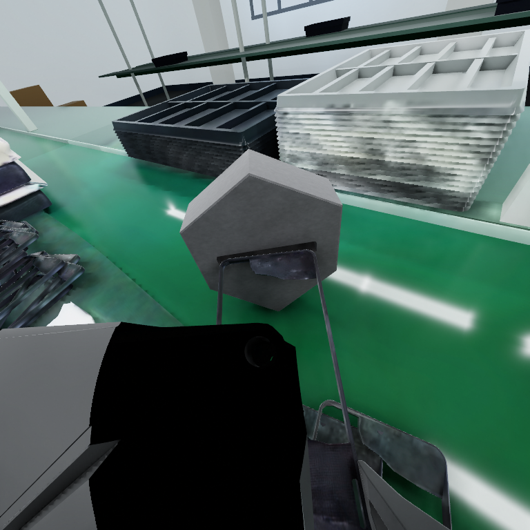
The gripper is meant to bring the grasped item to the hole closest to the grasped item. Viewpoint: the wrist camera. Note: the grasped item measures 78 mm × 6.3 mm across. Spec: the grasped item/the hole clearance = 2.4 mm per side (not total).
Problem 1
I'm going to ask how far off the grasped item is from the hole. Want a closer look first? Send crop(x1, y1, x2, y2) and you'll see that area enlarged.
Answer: crop(150, 200, 330, 380)
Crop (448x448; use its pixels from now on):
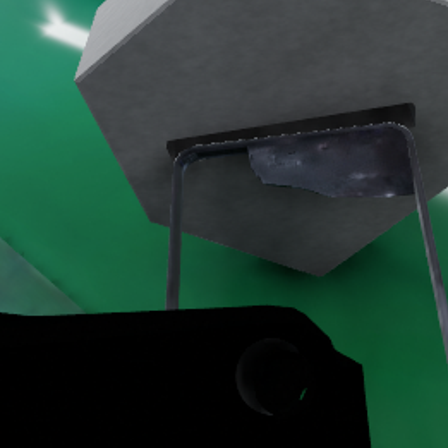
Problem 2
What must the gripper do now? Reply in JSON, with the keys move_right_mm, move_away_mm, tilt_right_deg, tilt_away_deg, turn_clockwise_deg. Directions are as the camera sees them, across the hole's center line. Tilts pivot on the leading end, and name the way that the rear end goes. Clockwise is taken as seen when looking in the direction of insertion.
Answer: {"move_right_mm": -0.2, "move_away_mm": -0.3, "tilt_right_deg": 1, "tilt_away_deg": -13, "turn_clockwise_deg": -1}
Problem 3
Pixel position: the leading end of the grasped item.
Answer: (290, 138)
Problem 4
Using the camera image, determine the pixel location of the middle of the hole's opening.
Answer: (290, 134)
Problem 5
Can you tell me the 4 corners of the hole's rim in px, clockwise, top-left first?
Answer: (163, 141), (415, 101), (415, 126), (173, 164)
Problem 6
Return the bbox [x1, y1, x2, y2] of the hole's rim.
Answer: [163, 101, 415, 164]
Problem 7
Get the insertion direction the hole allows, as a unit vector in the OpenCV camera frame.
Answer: [-0.06, -0.72, 0.70]
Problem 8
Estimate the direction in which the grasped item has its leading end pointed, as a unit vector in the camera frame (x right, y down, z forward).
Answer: [-0.06, -0.85, 0.52]
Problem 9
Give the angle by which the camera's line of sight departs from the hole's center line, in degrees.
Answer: 43
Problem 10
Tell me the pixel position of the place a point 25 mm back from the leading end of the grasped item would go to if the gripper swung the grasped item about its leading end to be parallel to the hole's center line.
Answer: (295, 195)
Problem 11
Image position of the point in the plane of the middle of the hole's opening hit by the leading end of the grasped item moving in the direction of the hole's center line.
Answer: (290, 134)
